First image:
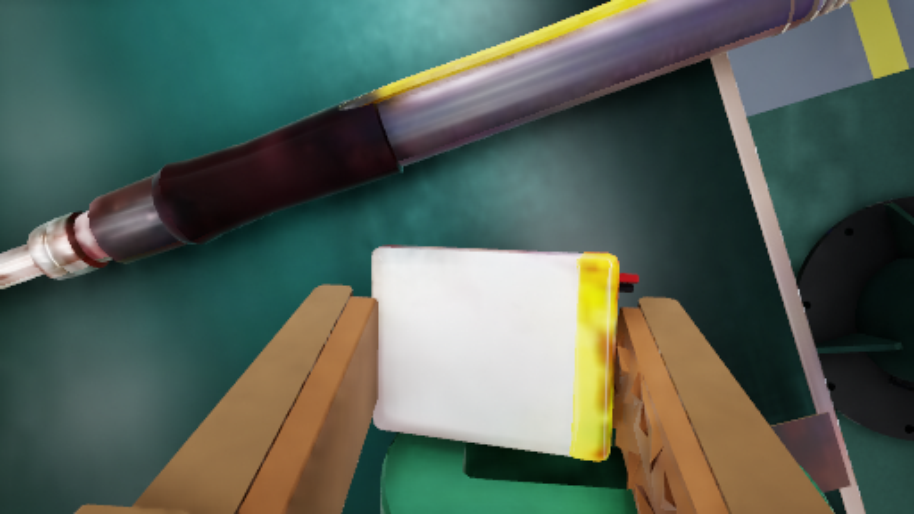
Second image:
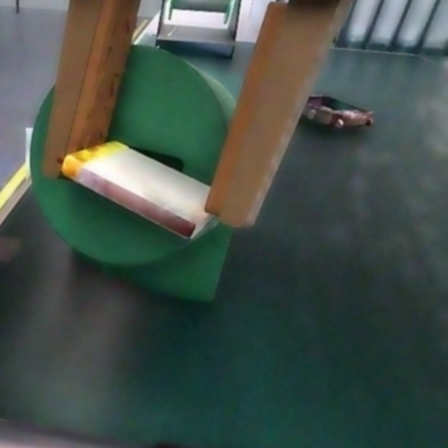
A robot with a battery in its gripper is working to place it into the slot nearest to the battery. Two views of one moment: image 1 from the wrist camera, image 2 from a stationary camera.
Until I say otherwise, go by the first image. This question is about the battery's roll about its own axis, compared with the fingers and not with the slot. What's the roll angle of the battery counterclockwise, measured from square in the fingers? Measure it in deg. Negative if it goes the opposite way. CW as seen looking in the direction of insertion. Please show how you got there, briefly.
Across its leading end, its midline runs from (377, 426) to (609, 458)
Square in the fingers, that would run from (369, 434) to (607, 448)
So it's rolled about 12° clockwise
So: -12
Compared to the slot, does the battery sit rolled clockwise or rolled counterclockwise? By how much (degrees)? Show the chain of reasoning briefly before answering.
Across its leading end, its midline runs from (377, 426) to (609, 458)
Matched to the slot, that would run from (369, 434) to (607, 449)
So it's rolled about 12° clockwise
So: 12 deg clockwise
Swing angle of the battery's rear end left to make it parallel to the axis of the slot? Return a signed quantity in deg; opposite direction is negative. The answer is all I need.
-1
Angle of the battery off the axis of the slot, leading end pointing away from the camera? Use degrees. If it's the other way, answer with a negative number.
-12
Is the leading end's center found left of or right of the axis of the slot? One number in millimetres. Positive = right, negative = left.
-12.4
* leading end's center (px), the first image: (486, 441)
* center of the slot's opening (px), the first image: (595, 465)
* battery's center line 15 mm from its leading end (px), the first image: (491, 311)
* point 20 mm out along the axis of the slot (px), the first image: (610, 300)
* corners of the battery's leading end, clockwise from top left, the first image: (370, 432), (384, 420), (610, 451), (609, 466)
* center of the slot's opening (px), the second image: (117, 160)
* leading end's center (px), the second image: (166, 173)
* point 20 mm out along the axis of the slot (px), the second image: (76, 162)
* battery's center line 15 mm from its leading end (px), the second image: (137, 193)
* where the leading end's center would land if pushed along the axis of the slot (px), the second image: (169, 172)
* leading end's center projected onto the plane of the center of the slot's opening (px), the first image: (486, 459)
